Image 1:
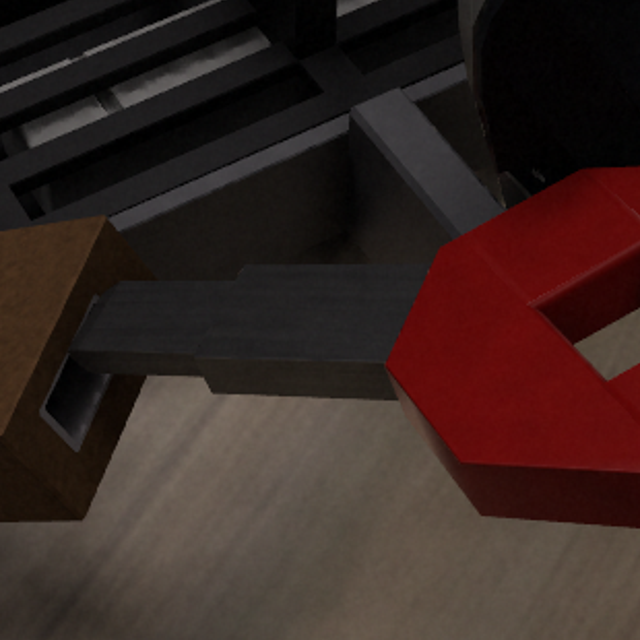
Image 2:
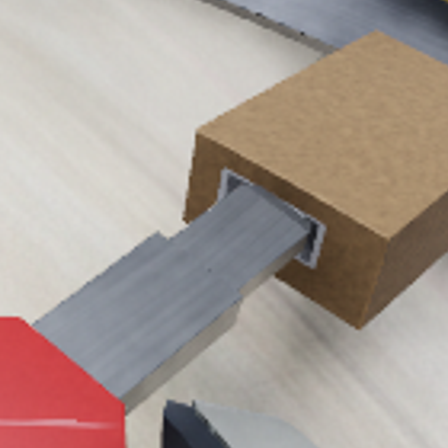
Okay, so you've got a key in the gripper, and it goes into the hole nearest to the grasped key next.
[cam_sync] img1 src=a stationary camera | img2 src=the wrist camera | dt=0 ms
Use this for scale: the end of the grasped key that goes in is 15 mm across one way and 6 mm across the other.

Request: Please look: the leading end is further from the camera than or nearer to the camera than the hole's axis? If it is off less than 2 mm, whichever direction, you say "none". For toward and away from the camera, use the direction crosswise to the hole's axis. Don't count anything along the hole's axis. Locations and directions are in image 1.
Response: none
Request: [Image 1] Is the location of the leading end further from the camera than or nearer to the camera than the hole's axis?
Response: Nearer
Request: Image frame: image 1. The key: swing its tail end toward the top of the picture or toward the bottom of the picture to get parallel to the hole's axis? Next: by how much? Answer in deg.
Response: Up, 6 degrees
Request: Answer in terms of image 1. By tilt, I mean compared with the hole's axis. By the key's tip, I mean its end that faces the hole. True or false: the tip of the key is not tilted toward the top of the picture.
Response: False
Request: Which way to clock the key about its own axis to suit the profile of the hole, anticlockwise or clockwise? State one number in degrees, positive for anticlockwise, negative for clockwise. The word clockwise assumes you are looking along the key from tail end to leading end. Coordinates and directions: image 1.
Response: 7
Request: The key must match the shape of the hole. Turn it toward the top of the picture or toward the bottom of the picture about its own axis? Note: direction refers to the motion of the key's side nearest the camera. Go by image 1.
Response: Down
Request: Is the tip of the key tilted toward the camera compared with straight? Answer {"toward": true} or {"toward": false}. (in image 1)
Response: {"toward": true}
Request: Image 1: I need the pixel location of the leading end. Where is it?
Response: [86, 326]
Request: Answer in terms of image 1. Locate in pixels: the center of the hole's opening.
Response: [86, 372]
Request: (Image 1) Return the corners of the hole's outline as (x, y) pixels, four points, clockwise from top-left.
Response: [94, 301], [126, 338], [78, 444], [44, 408]
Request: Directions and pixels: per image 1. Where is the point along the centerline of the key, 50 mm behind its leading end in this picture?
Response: [479, 332]
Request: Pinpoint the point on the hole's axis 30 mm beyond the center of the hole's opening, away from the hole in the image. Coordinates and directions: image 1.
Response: [293, 354]
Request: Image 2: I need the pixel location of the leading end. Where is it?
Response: [284, 206]
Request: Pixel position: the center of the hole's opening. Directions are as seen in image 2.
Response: [268, 217]
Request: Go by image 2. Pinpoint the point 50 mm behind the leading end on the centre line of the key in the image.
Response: [31, 407]
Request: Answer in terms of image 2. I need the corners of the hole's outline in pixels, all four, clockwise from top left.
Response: [228, 172], [319, 224], [309, 263], [221, 211]
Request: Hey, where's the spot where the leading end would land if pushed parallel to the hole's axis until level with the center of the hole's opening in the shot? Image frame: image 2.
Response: [292, 201]
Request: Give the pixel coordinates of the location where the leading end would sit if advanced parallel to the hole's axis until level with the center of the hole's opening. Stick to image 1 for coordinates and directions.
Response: [74, 327]
